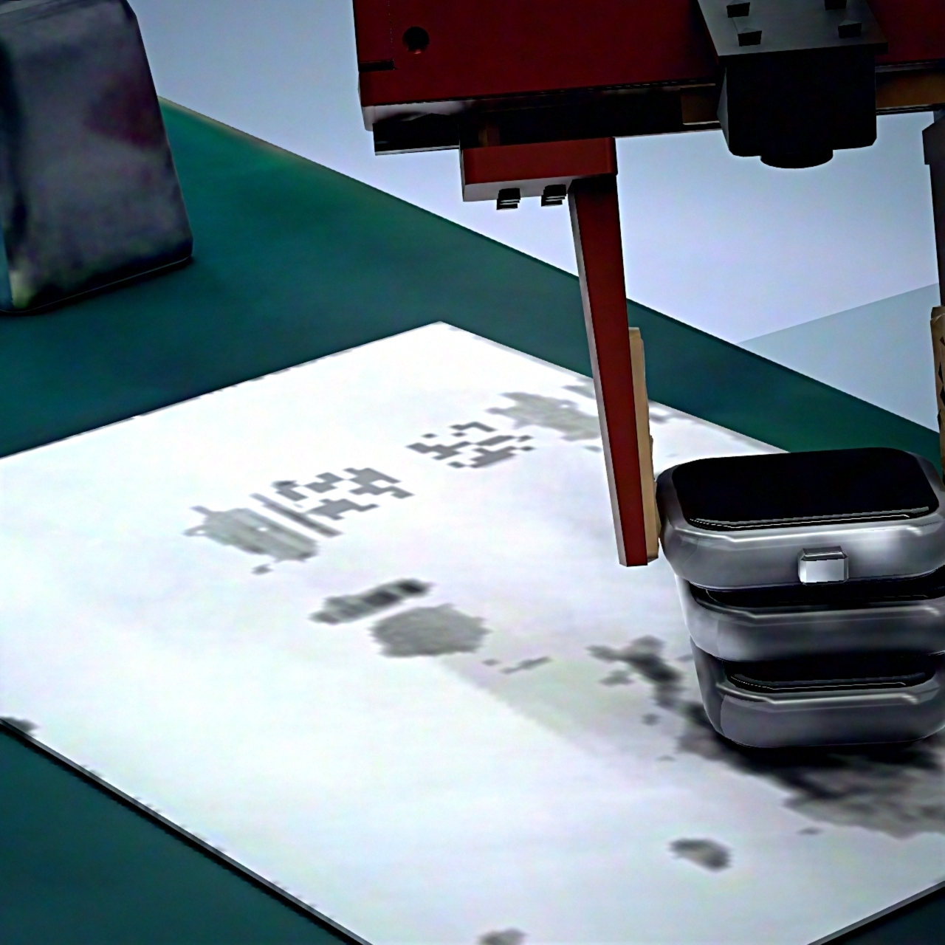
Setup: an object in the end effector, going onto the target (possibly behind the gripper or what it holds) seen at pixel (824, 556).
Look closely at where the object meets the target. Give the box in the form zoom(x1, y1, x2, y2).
zoom(465, 320, 945, 800)
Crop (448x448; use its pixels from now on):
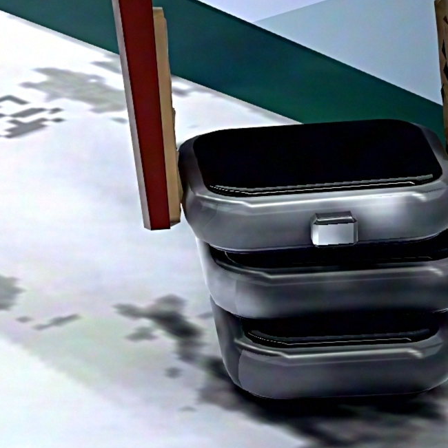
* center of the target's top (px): (335, 221)
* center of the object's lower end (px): (317, 223)
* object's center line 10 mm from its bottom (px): (316, 173)
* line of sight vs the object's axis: 69.1°
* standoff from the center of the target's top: 2 mm
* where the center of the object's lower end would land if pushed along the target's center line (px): (317, 232)
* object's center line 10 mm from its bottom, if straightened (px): (317, 174)

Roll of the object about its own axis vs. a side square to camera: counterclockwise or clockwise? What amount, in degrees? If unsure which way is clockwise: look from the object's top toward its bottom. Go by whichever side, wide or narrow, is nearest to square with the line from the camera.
7.3° counterclockwise

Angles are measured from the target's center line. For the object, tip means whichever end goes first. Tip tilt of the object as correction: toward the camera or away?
As correction, the tip should be tilted 2.2° away from the camera.

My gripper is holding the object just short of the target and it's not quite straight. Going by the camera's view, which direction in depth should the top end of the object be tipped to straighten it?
Toward the camera

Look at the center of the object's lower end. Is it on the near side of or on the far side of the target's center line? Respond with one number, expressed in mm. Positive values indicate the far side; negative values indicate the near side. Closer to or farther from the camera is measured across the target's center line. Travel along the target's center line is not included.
-5

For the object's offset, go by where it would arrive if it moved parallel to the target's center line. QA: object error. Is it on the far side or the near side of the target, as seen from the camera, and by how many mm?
Near side, 5 mm
